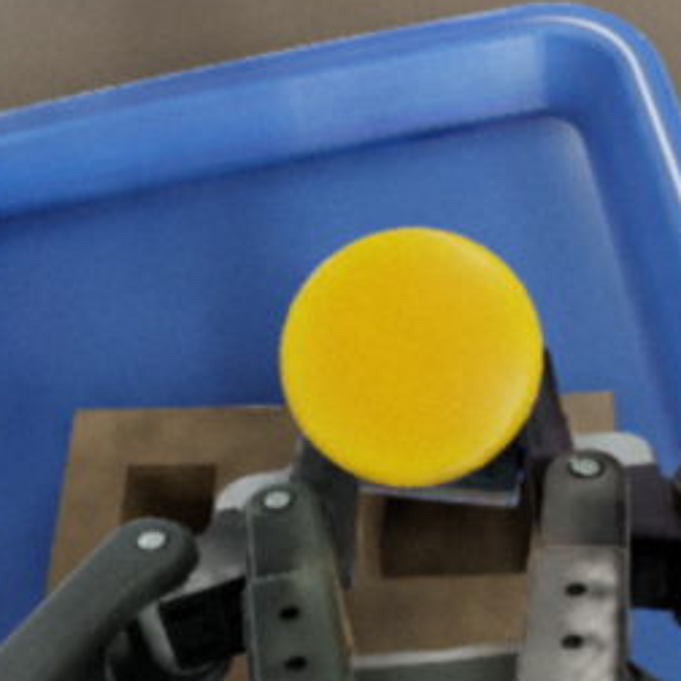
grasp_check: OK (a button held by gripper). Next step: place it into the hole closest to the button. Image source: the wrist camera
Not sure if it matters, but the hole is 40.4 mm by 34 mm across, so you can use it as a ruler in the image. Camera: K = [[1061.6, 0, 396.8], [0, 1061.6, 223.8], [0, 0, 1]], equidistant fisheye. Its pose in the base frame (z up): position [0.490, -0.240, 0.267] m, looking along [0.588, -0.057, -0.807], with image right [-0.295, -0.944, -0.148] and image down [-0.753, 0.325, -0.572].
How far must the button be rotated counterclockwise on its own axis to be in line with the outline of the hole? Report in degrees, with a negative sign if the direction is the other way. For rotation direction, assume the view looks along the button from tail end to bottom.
7
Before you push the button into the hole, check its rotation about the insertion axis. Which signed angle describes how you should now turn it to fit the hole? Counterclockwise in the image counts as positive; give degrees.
+7°
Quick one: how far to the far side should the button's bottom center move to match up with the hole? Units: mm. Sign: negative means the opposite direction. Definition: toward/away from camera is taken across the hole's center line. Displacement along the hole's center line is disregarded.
-4.9
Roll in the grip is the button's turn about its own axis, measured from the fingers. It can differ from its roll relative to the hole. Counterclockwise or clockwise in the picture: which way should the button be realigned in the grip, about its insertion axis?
counterclockwise
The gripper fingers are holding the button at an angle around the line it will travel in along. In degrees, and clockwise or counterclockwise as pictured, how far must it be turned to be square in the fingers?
13 degrees, counterclockwise
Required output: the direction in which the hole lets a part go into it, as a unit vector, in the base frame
[0.00, 0.00, -1.00]
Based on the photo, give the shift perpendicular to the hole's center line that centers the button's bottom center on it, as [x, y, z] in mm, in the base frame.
[-4.6, 4.8, 0.0]
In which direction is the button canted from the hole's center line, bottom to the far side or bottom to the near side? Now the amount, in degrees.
15 degrees to the far side
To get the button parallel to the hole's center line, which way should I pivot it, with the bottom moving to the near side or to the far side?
near side
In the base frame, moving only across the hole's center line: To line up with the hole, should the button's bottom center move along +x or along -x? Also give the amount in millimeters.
4.6 mm -x
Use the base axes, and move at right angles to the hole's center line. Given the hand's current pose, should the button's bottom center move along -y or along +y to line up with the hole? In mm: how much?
4.8 mm +y
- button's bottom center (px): (447, 435)
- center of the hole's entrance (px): (447, 506)
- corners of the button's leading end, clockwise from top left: (375, 364), (536, 378), (523, 508), (358, 492)
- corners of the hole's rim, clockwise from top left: (364, 442), (532, 435), (536, 573), (358, 577)
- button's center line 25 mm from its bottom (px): (438, 415)
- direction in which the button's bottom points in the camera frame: [0.12, 0.35, 0.93]
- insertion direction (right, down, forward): [0.15, 0.57, 0.81]
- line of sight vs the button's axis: 10 degrees
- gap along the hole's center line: 27.5 mm
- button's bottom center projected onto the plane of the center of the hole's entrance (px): (460, 482)
